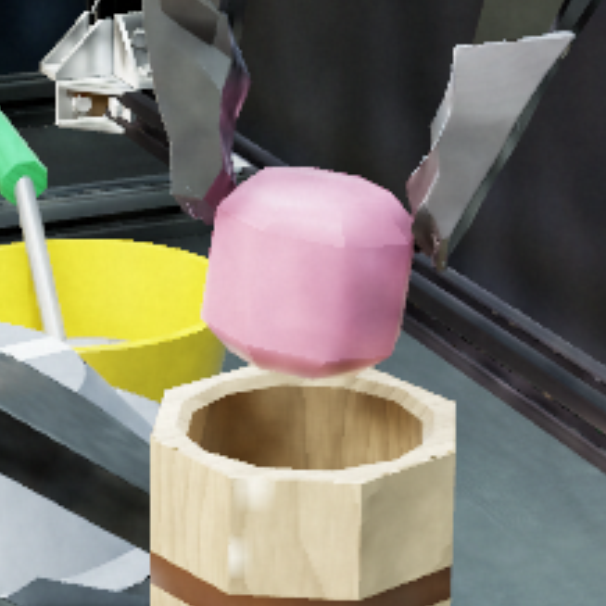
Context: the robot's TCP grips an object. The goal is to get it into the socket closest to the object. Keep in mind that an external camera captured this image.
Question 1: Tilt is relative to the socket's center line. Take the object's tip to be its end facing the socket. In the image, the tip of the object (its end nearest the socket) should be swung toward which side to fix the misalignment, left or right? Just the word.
right
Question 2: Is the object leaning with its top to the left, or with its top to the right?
Top to the right
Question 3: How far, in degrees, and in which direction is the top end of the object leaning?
8° to the right
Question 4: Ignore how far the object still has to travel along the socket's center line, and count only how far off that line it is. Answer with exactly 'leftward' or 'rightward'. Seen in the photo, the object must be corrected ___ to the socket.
rightward
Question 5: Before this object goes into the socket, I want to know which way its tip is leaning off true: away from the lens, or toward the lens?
Toward the lens
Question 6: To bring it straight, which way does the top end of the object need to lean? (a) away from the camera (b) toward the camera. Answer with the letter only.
b
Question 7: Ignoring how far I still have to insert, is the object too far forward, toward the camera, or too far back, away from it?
It's too far back.
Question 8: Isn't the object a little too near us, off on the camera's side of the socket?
No
